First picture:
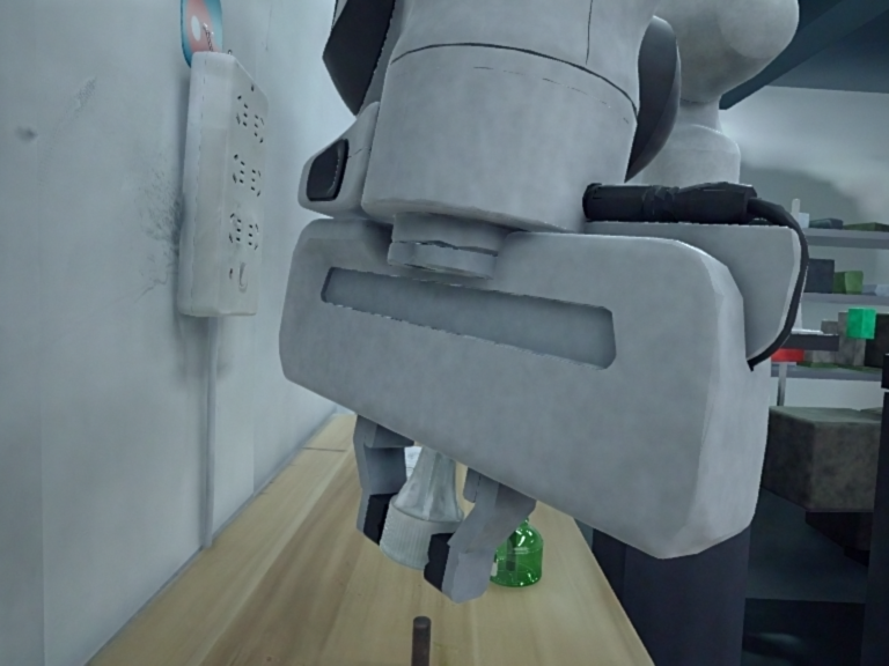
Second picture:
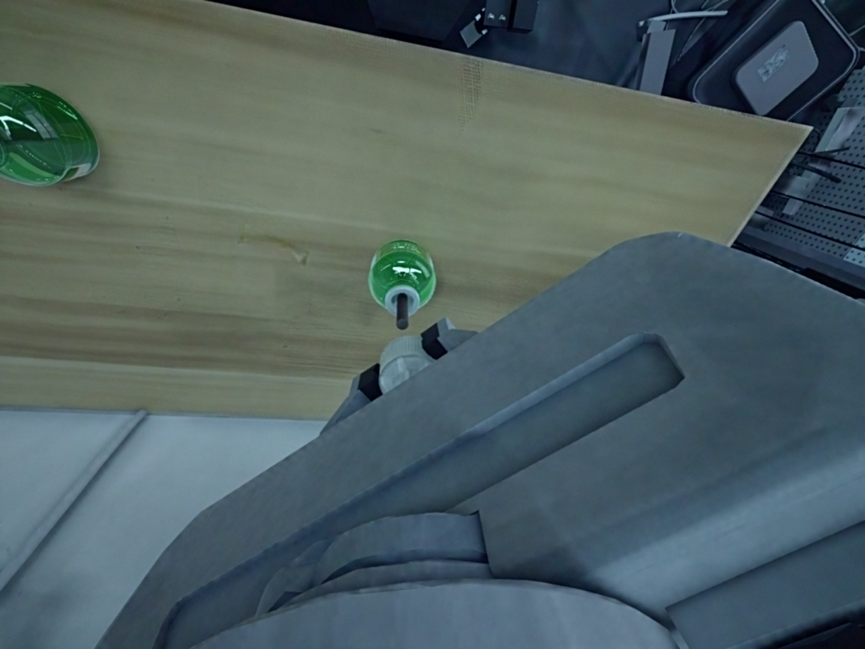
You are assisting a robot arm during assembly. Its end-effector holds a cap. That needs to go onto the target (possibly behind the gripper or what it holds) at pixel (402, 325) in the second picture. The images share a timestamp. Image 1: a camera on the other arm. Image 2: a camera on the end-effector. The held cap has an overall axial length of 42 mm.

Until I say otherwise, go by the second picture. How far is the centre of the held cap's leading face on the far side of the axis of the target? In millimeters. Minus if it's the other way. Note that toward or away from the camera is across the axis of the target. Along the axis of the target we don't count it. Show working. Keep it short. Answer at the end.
The second picture: leading end at (410,361), target at (402,325)
The first picture: leading end at (418,552), target at (422,620)
Let g be the gap along the axis, d the offset away from the second picture's camera, and s the offset to the right in the second picture
s ≈ 3.7 mm
In the second picture it looks 17.7 mm out along the axis: 0.56 g + 0.83 d - 0.01 s = 17.7
In the first picture it looks 22.0 mm out along the axis: 0.87 g - 0.05 d - 0.49 s = 22.0
Solving: g = 27.5 mm, d = 2.8 mm
Answer: 2.8
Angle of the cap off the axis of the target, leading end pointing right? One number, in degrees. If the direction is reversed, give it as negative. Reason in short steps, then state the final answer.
Leading end at (410,361)
10 mm back along its center line: (410,372)
If it were straight, that would be at (410,375)
The difference has a component of 0.1 px left
At about 2.17 px/mm, that's 0.1 / 2.17 = 0.0 mm
Its tail end leans asin(0.0 / 10) = 0° that way
Answer: 0
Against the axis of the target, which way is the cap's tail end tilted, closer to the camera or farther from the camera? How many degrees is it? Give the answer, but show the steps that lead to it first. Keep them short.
Leading end at (410,361)
10 mm back along its center line: (410,372)
If it were straight, that would be at (410,375)
The difference has a component of 2.5 px closer to the camera
At about 1.62 px/mm, that's 2.5 / 1.62 = 1.5 mm
Its tail end leans asin(1.5 / 10) = 9° that way, so its leading end points farther from the camera
Answer: closer, 9 degrees
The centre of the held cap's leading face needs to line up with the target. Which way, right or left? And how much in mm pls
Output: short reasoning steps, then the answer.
Leading end at (410,361), target at (402,325)
Gap along the axis ≈ 27.5 mm
Pushed straight on, it lands at (409,329)
Its miss has a component of 6.6 px right
Scale that way ≈ 1.81 px/mm
Offset = 6.6 / 1.81 = 3.6 mm
Answer: left, 3.6 mm
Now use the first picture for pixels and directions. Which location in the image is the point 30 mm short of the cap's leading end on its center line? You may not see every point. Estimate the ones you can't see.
(434,472)
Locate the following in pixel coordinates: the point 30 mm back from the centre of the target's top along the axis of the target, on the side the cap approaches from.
(425,541)
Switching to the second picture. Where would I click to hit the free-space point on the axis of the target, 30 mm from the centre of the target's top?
(402,360)
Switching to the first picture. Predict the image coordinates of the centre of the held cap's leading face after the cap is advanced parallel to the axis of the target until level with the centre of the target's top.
(415,625)
